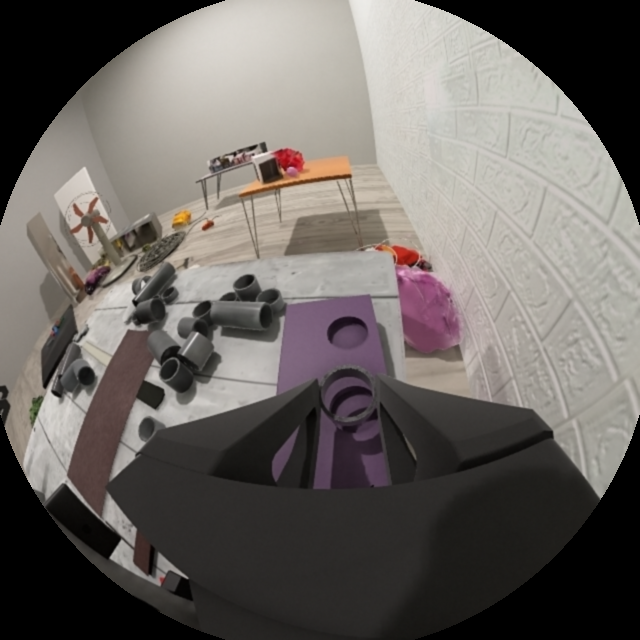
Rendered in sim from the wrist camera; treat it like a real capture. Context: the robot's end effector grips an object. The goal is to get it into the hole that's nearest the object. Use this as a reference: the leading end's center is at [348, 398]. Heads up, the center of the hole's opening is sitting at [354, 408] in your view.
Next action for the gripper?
Swing the object's top 5° away from the camera, pivoting on its leading end. Move the object 0.0024 m right. Then guide it straight in.

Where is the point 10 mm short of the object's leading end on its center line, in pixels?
[347, 392]

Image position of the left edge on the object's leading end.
[321, 402]

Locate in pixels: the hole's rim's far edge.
[351, 386]

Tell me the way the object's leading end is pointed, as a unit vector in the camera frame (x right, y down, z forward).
[0.16, 0.59, 0.79]

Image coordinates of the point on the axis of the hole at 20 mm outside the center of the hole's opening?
[353, 394]

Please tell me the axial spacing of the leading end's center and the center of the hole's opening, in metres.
0.0147 m

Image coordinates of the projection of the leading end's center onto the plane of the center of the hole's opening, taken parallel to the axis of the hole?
[350, 408]
